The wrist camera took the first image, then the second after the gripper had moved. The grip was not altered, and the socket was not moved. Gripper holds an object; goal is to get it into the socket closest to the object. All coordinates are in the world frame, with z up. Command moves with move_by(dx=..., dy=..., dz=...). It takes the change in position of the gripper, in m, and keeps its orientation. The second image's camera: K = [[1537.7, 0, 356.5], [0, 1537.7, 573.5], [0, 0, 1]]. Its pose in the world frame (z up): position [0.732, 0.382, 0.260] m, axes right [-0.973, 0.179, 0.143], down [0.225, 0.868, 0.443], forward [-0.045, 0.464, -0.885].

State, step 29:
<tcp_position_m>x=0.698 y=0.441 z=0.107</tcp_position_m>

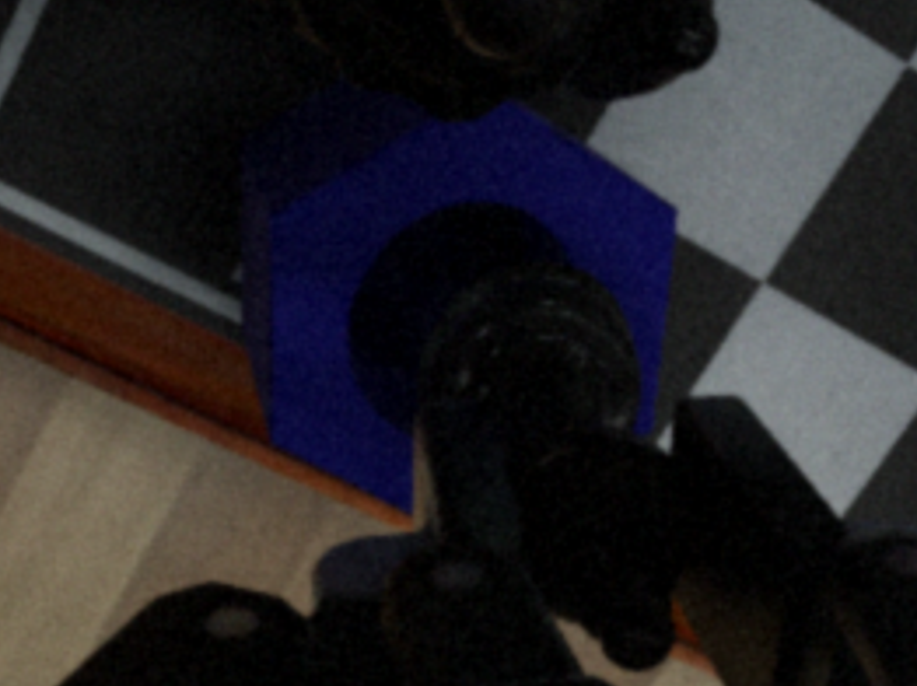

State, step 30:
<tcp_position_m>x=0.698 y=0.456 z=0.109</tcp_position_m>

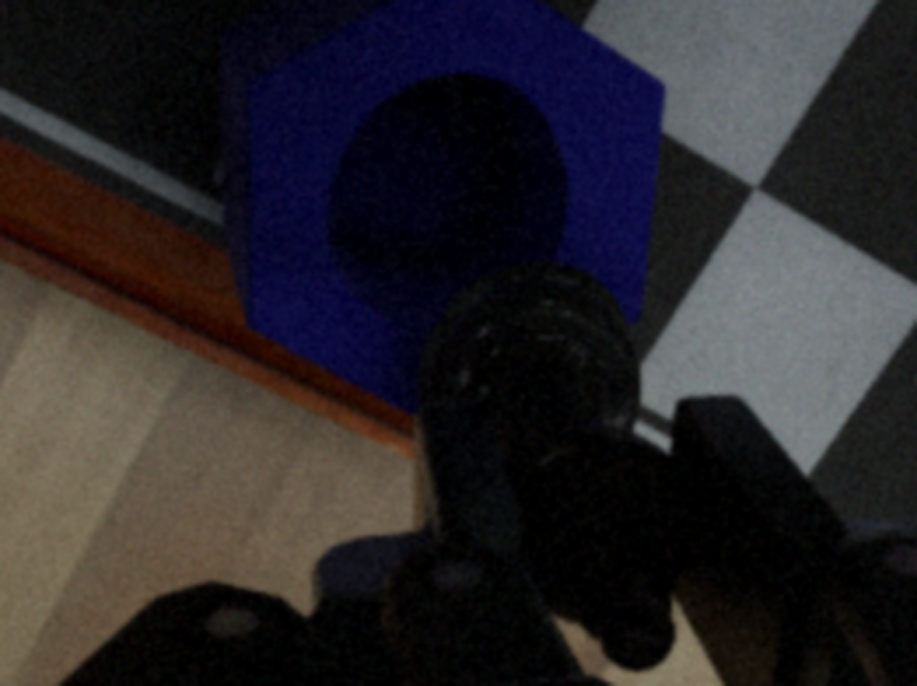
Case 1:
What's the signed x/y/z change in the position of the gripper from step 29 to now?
x=0.000 y=0.015 z=0.002

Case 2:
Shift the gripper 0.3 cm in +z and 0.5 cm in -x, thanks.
move_by(dx=-0.005, dy=0.000, dz=0.003)
